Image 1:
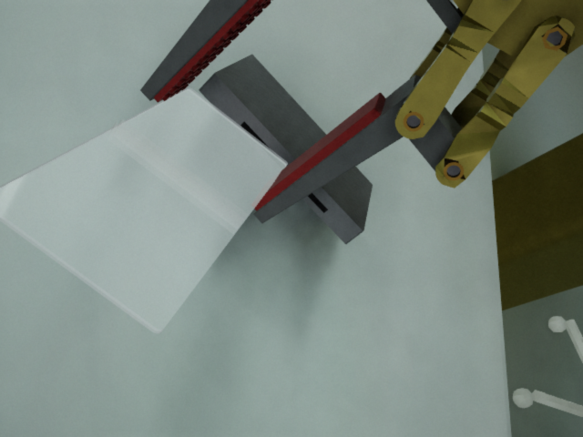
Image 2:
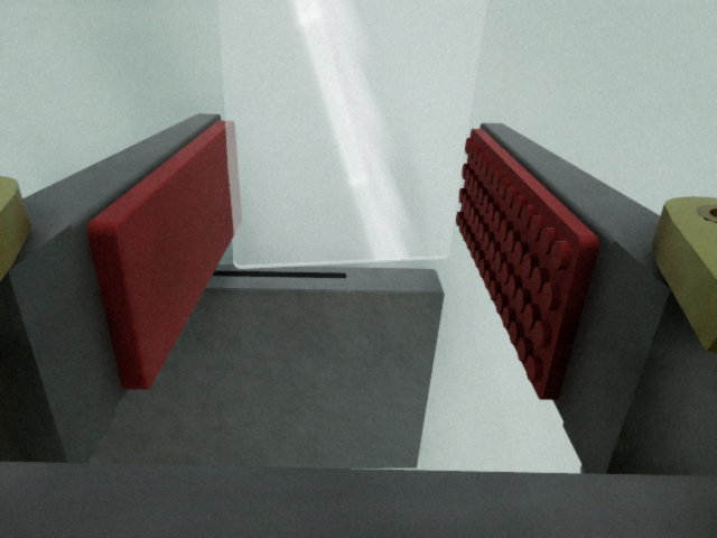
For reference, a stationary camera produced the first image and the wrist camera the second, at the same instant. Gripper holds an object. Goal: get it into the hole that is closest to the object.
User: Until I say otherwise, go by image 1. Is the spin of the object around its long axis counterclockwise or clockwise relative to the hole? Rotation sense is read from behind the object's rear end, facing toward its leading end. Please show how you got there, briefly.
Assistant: Across its leading end, its midline runs from (188, 88) to (287, 164)
Matched to the hole, that would run from (194, 80) to (280, 171)
So it's rolled about 10° counterclockwise
=> Counterclockwise

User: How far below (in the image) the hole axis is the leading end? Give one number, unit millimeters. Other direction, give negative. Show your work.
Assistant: Leading end at (238, 126), hole at (284, 168)
Gap along the axis ≈ 2.9 mm
Pushed straight in, it lands at (240, 124)
Its miss has a component of 40.8 px toward the top of the picture
Scale that way ≈ 2.45 px/mm
Offset = 40.8 / 2.45 = 16.7 mm
=> -16.7

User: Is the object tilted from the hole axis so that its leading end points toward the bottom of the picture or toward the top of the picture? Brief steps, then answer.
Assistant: Leading end at (238, 126)
50 mm back along its center line: (185, 170)
If it were straight, that would be at (192, 166)
The difference has a component of 5.0 px toward the bottom of the picture
At about 3.1 px/mm, that's 5.0 / 3.1 = 1.6 mm
Its rear end leans asin(1.6 / 50) = 2° that way, so its leading end points toward the top of the picture
=> Up

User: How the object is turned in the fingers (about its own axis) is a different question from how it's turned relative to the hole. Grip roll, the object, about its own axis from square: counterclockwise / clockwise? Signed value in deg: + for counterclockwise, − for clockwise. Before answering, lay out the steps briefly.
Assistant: Across its leading end, its midline runs from (188, 88) to (287, 164)
Square in the fingers, that would run from (196, 78) to (278, 173)
So it's rolled about 13° counterclockwise
=> 13

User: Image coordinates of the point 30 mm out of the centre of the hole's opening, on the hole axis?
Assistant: (267, 194)

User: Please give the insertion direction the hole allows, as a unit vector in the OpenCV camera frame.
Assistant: [0.19, -0.39, 0.90]

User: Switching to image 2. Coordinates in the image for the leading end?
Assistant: (346, 262)

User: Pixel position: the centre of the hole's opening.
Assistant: (234, 273)

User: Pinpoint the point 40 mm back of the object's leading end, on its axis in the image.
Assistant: (356, 65)

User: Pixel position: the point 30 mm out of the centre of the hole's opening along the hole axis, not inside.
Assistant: (222, 135)

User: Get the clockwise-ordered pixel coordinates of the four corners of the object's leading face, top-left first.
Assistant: (233, 265), (447, 255), (450, 258), (234, 269)

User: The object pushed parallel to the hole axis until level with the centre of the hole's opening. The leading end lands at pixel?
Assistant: (346, 273)

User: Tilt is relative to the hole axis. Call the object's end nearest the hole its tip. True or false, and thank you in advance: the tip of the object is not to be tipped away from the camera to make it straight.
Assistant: False
